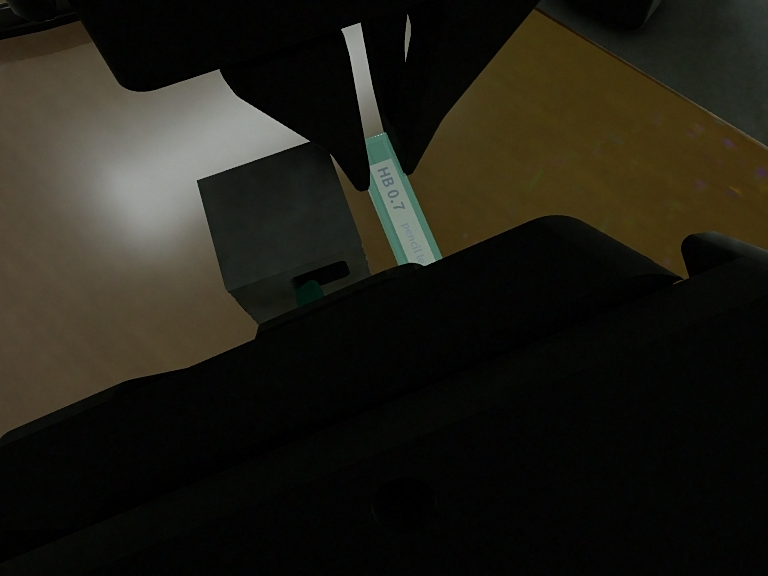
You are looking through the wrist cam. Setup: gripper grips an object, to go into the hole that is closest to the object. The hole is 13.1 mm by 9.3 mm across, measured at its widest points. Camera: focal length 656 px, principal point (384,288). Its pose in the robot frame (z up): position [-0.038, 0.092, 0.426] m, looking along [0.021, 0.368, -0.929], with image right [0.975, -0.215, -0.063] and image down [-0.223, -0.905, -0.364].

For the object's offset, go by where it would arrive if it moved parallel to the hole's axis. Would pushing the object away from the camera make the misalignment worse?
Yes
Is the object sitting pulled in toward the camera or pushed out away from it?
Pushed out away from the camera, 1.5 mm.
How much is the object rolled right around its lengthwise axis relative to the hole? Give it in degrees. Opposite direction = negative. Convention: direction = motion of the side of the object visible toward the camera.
-32.4
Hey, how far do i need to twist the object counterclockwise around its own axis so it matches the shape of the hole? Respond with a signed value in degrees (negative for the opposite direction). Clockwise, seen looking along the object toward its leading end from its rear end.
-32.4
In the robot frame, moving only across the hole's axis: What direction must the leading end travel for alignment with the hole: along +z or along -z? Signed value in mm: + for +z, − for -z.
1.3
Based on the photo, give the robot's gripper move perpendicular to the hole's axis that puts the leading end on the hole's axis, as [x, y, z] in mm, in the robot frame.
[3.8, 0.4, 1.3]
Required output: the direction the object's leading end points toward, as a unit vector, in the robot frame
[-0.11, 0.99, -0.01]
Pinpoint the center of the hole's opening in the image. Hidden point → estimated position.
(320,276)
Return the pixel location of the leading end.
(306,285)
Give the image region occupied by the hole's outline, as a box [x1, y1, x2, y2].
[288, 259, 351, 293]
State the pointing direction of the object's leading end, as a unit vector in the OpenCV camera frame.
[-0.32, -0.87, 0.38]
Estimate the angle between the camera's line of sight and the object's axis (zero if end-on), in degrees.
65.5 deg
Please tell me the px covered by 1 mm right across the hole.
4.5
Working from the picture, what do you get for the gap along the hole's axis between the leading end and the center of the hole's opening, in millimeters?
0.3 mm
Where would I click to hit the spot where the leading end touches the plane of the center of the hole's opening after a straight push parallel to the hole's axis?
(305,284)
